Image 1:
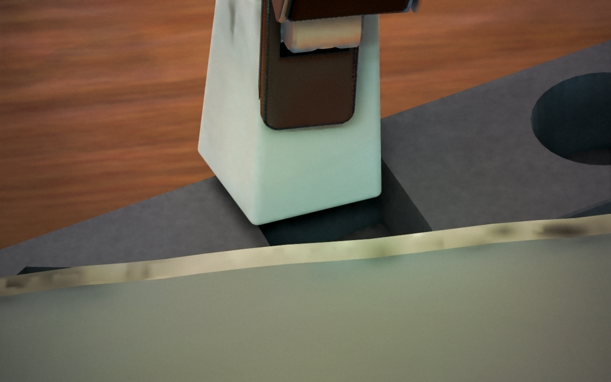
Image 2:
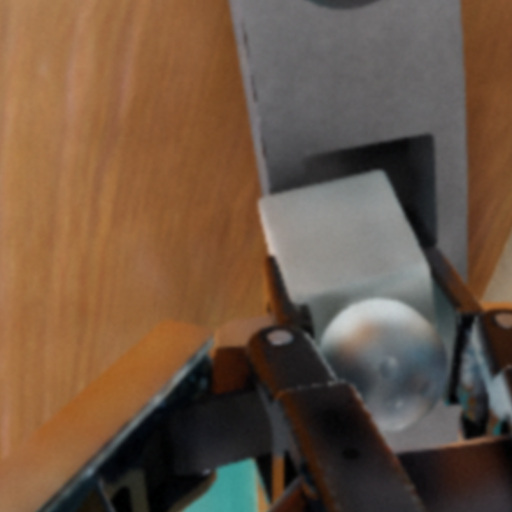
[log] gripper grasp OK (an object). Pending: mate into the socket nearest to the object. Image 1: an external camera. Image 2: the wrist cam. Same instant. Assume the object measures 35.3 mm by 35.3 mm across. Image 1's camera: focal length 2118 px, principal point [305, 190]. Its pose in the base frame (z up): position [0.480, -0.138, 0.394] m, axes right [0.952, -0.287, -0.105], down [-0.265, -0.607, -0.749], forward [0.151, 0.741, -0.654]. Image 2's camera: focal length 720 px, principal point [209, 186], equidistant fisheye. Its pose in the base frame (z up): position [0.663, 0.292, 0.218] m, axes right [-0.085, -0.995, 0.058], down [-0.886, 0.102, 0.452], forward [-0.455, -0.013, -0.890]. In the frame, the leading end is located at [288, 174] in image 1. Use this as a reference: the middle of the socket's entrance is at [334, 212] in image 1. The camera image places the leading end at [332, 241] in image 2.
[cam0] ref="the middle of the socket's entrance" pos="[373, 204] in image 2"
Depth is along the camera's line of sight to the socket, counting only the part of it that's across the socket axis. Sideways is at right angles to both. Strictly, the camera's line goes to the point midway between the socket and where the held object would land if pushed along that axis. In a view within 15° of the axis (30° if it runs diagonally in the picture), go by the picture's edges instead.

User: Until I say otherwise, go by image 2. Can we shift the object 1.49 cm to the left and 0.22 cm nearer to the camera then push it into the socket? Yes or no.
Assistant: No. That move goes the wrong way. Tilt the object's tail end 10.5° further from the camera, pivoting on its leading end. Roll it 3.4° clockwise, as seen from its tail end. Shift the object 1.49 cm to the right and 0.22 cm nearer to the camera. Then push it straight in.
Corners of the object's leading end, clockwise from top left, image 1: [195, 151], [321, 123], [383, 197], [253, 228]
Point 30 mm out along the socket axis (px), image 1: [322, 118]
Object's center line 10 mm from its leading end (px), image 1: [290, 141]
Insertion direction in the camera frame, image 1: [0.10, 0.75, 0.65]
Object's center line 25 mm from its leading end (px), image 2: [347, 278]
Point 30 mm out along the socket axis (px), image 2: [404, 262]
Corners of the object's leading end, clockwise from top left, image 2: [256, 197], [382, 167], [402, 282], [283, 310]
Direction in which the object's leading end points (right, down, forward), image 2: [0.01, -0.29, 0.96]
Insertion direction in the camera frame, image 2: [-0.06, -0.45, 0.89]
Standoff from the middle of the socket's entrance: 0.48 cm
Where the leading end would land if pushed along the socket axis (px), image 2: [328, 232]
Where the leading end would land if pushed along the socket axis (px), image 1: [290, 188]

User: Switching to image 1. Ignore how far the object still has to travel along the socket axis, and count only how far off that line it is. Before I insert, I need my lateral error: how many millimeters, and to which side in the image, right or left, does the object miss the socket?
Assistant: 10.1 mm, left

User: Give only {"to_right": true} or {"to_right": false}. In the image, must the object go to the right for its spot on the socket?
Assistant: {"to_right": true}

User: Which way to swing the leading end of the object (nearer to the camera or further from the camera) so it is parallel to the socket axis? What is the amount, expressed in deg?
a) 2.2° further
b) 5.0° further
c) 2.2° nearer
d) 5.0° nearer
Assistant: b

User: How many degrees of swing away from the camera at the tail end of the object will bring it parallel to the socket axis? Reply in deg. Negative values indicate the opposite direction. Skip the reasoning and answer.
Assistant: -5.0
